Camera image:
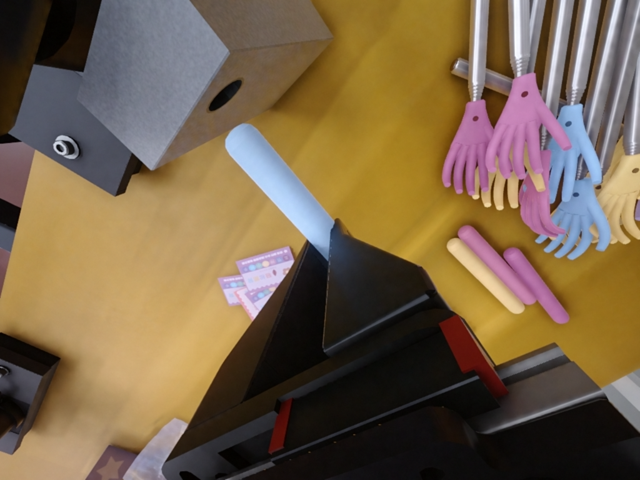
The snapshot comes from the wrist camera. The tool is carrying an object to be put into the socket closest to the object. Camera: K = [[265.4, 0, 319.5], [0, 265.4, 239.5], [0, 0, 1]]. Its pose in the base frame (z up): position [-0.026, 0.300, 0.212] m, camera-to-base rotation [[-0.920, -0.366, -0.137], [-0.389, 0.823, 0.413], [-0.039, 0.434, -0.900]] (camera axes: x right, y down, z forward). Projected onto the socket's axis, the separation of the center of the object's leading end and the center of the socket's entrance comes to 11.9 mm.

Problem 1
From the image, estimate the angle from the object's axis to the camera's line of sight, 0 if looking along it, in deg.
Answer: 84°

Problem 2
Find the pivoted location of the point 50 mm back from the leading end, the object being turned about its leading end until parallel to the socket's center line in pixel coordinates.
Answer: (321, 231)

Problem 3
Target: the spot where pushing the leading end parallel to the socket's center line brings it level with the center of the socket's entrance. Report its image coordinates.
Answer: (207, 100)

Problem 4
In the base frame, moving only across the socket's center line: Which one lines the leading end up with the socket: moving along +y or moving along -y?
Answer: -y

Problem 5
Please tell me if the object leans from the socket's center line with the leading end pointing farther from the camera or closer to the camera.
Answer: Closer

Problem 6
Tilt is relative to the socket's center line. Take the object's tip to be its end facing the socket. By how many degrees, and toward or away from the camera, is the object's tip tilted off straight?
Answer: 4 degrees, toward the camera.

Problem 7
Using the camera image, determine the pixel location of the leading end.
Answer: (233, 129)

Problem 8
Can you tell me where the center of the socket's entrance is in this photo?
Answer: (225, 95)

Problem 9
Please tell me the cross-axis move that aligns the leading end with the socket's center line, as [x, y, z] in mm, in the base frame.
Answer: [-1.4, -2.6, -11.7]

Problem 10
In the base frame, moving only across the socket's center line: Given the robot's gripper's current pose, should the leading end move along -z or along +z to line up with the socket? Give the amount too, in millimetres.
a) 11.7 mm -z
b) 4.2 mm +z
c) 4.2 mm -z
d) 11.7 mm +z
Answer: a

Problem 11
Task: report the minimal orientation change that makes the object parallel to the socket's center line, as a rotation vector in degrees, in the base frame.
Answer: [2, 3, 1]

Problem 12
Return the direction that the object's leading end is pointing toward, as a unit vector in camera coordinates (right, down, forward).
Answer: [-0.62, -0.69, -0.37]

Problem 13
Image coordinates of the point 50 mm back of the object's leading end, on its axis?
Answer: (320, 229)

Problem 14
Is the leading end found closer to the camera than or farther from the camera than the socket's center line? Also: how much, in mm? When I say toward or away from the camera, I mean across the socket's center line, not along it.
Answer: Closer, 10.5 mm

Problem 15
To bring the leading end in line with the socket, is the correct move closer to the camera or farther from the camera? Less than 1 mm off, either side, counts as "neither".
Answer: Farther

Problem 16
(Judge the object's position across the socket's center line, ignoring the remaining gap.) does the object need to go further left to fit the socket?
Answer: no

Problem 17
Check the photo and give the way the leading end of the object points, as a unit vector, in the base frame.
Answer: [0.87, -0.48, 0.06]

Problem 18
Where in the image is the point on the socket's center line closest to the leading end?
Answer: (248, 122)
